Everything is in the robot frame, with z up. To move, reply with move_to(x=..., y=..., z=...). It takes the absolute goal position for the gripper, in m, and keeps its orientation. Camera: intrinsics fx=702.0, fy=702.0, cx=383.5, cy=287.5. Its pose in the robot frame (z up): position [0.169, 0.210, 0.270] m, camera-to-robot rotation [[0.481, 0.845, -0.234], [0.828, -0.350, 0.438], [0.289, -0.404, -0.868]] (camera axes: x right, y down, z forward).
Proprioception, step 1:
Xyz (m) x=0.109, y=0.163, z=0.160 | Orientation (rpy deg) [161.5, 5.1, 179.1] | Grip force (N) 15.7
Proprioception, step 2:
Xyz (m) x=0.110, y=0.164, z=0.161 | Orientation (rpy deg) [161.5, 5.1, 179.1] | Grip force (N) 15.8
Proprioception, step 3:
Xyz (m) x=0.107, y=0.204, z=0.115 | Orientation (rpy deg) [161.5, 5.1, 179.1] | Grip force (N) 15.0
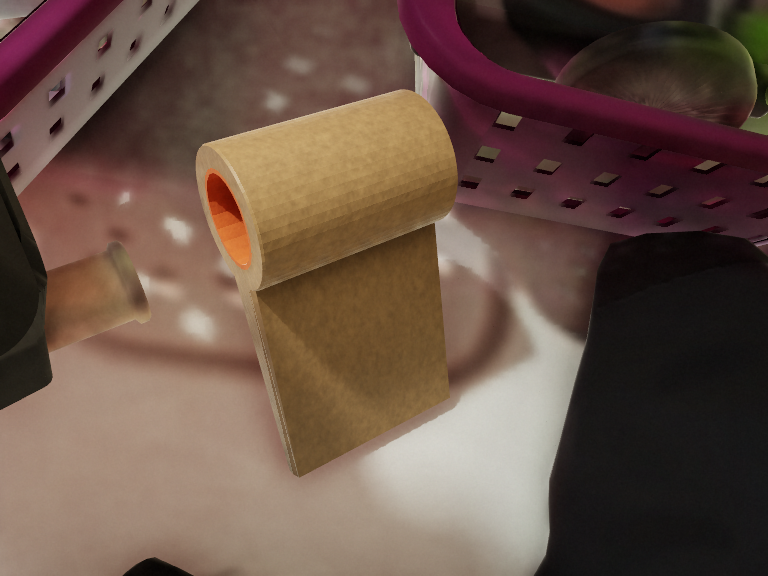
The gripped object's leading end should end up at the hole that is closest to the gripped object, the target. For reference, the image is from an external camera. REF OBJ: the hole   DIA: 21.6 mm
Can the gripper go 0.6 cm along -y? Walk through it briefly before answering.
Now at x=0.107, y=0.204, z=0.115
Move by x=0.000, y=-0.006, z=0.000
x: 0.107 + 0.000 = 0.107
y: 0.204 - 0.006 = 0.198
z: 0.115 + 0.000 = 0.115
So: move_to(x=0.107, y=0.198, z=0.115)
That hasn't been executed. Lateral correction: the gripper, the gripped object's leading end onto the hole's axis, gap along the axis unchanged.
move_to(x=0.102, y=0.204, z=0.117)
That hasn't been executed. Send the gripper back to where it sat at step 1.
move_to(x=0.109, y=0.163, z=0.160)
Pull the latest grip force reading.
15.0 N
